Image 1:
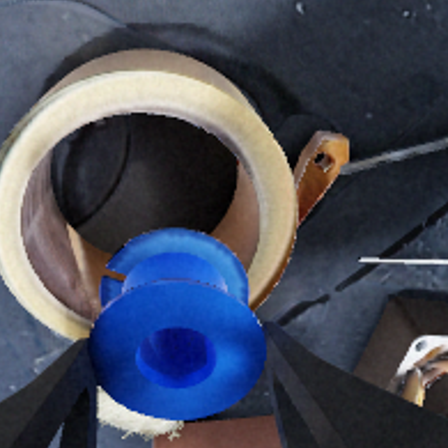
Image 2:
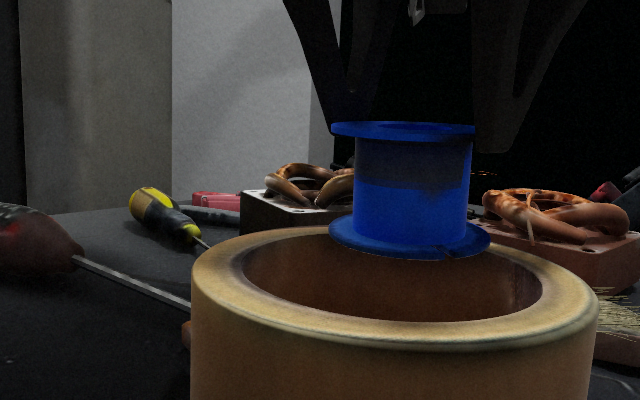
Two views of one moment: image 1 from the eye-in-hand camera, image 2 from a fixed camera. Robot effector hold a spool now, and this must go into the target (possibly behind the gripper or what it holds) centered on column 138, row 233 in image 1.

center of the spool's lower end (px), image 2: [407, 234]
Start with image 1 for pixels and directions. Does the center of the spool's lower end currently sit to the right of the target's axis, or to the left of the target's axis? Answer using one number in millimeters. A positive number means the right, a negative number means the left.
12
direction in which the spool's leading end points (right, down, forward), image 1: [-0.08, -0.33, 0.94]
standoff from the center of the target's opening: 4 mm
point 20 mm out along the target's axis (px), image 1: [135, 266]
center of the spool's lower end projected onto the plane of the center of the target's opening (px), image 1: [174, 289]
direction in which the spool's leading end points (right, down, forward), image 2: [-0.03, 0.98, 0.21]
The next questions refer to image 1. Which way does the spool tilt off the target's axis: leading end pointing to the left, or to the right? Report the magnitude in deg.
right, 1.2°
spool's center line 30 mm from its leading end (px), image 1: [175, 350]
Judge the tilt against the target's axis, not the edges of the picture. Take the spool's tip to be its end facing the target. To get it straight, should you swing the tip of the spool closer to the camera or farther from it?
closer
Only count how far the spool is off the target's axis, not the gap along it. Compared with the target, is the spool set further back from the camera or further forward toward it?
Further back
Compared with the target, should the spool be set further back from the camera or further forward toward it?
Further forward
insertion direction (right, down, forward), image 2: [-0.05, 0.98, 0.17]
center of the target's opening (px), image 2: [388, 265]
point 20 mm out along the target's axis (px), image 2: [393, 194]
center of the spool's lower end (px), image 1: [174, 295]
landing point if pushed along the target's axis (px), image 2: [406, 246]
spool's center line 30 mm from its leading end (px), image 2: [413, 140]
